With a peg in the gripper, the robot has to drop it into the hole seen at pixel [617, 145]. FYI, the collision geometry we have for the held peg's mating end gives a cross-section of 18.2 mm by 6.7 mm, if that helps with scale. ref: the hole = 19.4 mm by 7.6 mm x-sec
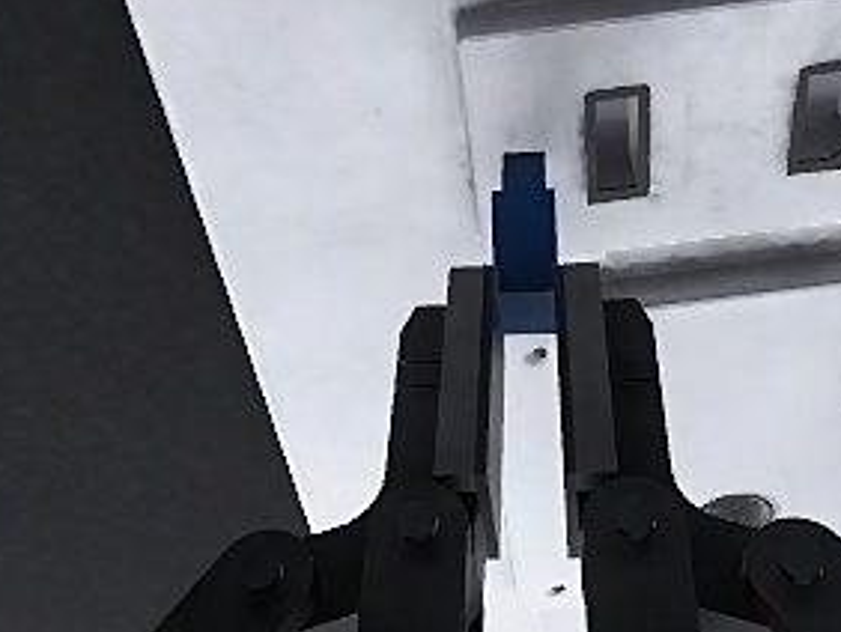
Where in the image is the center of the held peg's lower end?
(526, 194)
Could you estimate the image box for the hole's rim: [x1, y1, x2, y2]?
[594, 95, 639, 192]
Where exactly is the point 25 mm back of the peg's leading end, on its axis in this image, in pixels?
(527, 309)
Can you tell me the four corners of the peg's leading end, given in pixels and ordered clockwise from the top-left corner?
(502, 153), (544, 151), (549, 232), (509, 234)
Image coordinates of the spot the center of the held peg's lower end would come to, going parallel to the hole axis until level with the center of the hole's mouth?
(519, 155)
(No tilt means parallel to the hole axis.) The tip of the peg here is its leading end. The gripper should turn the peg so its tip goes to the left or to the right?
So the tip goes to the left.
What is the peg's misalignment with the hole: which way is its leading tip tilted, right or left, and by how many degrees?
Right, 7 degrees
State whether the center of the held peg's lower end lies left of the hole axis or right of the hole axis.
left
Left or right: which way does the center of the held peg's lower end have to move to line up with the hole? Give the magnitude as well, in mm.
right, 16.6 mm
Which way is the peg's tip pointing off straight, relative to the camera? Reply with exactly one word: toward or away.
toward
